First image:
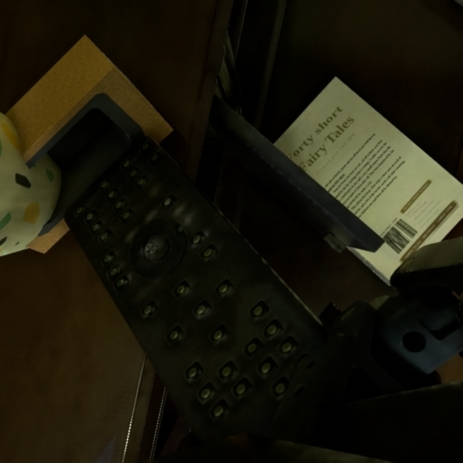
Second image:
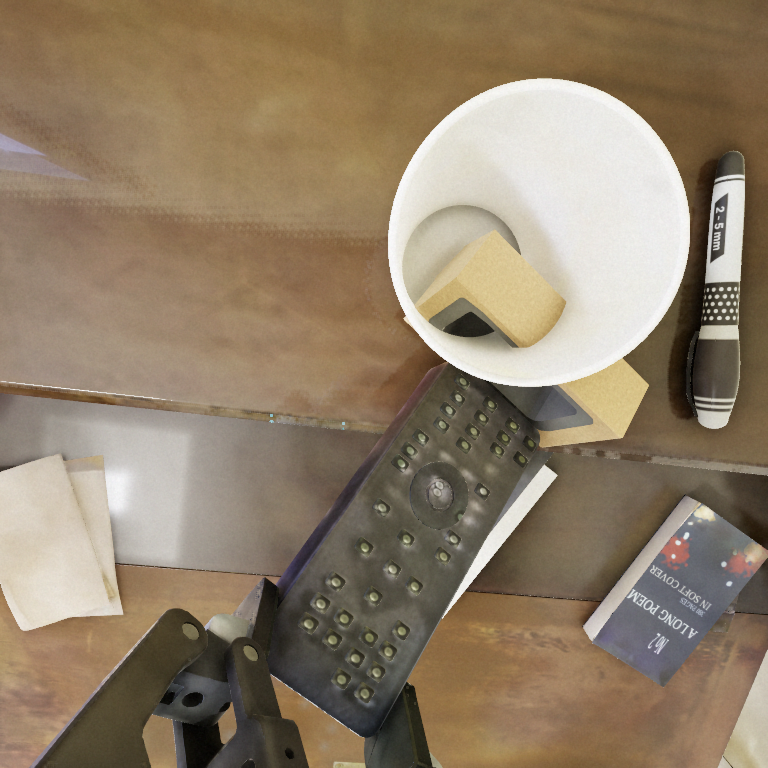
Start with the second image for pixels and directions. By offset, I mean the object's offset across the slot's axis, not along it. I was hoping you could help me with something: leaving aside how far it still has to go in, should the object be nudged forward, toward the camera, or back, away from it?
forward
